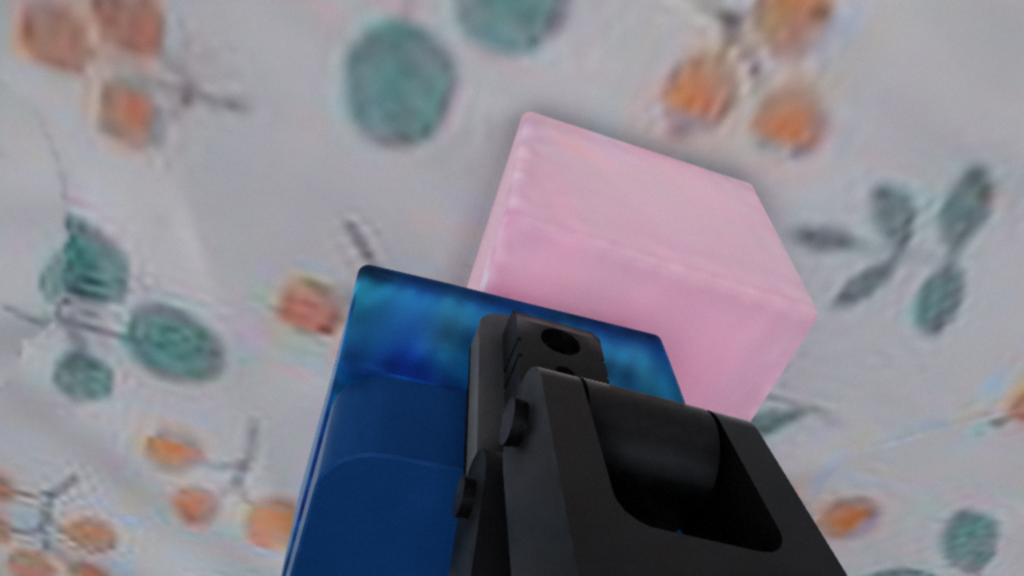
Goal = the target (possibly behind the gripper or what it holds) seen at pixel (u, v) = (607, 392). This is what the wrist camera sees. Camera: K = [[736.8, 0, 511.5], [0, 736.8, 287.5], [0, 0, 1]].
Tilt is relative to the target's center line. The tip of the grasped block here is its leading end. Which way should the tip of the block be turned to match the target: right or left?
Right
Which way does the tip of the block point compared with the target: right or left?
Left
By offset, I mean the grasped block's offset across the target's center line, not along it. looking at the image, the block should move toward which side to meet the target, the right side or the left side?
the right side
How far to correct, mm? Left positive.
-30.2 mm
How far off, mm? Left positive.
30.2 mm
